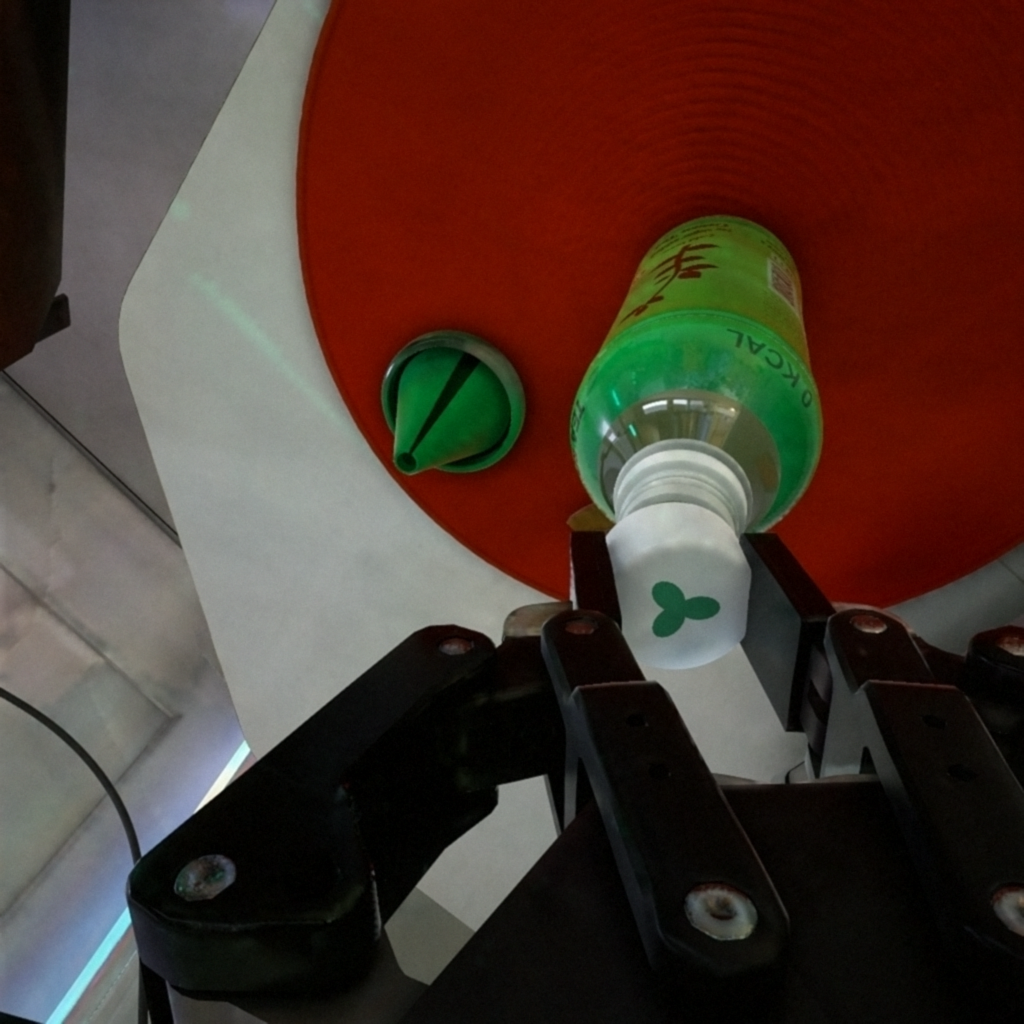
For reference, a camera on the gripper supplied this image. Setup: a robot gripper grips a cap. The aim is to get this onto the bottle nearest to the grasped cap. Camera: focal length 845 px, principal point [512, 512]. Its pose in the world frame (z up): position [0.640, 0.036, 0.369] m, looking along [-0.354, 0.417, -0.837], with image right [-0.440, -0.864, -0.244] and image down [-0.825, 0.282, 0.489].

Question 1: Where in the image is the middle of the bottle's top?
[675, 543]

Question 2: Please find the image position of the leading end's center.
[667, 565]

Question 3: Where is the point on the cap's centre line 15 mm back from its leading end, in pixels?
[679, 605]

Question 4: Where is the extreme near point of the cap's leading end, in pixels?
[677, 500]

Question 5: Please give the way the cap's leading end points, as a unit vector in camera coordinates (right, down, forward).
[0.01, -0.45, 0.89]

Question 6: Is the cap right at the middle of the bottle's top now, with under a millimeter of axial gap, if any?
no

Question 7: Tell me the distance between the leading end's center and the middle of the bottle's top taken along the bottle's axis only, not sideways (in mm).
11.5 mm

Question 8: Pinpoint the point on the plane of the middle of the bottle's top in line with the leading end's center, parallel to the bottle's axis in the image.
[672, 537]

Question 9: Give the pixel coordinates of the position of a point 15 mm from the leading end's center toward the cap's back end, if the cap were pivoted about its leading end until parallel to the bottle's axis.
[660, 607]

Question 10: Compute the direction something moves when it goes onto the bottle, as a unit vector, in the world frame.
[0.00, 0.00, -1.00]

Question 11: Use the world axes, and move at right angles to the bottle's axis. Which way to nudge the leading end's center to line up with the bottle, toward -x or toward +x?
-x

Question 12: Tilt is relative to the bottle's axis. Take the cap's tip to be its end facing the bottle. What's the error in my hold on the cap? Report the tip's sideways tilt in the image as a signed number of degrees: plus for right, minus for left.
-13.1°

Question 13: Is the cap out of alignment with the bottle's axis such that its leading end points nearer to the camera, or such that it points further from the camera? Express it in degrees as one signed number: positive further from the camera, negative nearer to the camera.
4.0

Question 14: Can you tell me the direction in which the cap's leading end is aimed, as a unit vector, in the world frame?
[0.05, 0.23, -0.97]

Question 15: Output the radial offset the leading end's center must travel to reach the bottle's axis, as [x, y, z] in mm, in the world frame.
[-1.6, 0.0, 0.0]

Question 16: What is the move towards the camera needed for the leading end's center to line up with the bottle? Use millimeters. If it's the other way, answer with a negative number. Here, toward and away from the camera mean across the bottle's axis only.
-1.5

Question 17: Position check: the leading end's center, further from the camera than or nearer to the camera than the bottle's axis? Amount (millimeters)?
nearer, 1.5 mm
